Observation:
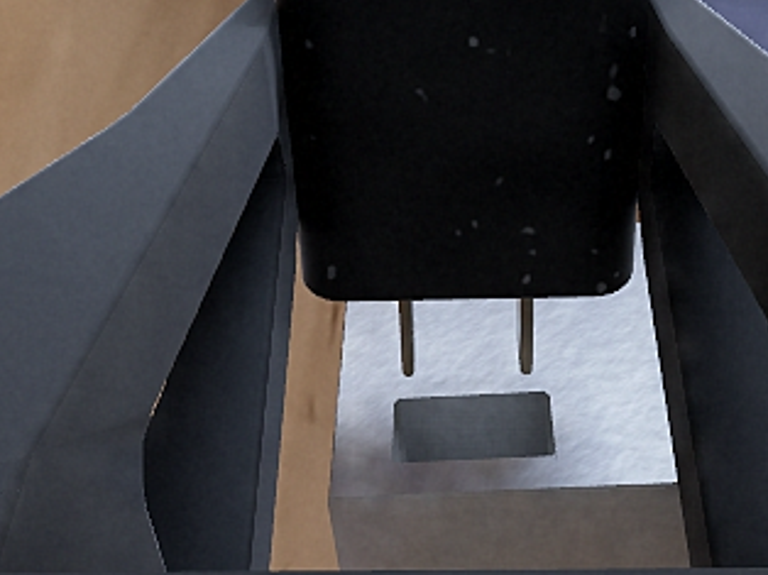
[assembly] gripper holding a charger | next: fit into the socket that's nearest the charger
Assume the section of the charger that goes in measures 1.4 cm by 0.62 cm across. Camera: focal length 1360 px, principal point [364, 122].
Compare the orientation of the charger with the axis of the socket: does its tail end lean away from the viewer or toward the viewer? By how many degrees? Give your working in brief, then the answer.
If it were straight, the charger would be seen about 49° from end-on
It's seen about 48° from end-on
Its tail end leans 49 - 48 = 1° toward the viewer, so its leading end points away from the viewer
Answer: 1° toward

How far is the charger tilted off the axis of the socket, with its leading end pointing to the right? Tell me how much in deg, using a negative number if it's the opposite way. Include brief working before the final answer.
Leading end at [466, 358]
30 mm back along its center line: [462, 124]
If it were straight, that would be at [444, 124]
The difference has a component of 17.6 px to the right
At about 10.27 px/mm, that's 17.6 / 10.27 = 1.7 mm
Its tail end leans asin(1.7 / 30) = 3° that way, so its leading end points to the left
Answer: -3

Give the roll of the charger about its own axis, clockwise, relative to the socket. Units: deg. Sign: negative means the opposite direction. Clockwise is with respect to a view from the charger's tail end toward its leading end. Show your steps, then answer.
Across its leading end, its midline runs from [402, 359] to [531, 357]
Matched to the socket, that would run from [402, 358] to [531, 357]
So it's rolled about 1° anticlockwise
Answer: -1

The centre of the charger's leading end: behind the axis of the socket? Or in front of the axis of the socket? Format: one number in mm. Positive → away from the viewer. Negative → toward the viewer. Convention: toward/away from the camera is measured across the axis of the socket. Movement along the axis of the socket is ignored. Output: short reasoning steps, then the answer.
Leading end at [466, 358], socket at [472, 426]
Gap along the axis ≈ 10.7 mm
Pushed straight in, it lands at [473, 430]
Its miss has a component of 4.2 px toward the viewer
Scale that way ≈ 6.3 px/mm
Offset = 4.2 / 6.3 = 0.7 mm
Answer: -0.7

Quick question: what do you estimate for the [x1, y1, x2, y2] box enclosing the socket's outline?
[391, 390, 556, 463]

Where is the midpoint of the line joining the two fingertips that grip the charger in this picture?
[461, 36]

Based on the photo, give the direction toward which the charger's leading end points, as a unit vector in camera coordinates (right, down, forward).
[0.05, 0.85, 0.53]

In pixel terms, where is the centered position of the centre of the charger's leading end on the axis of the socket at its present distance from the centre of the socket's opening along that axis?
[465, 354]

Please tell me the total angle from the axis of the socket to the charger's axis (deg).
3
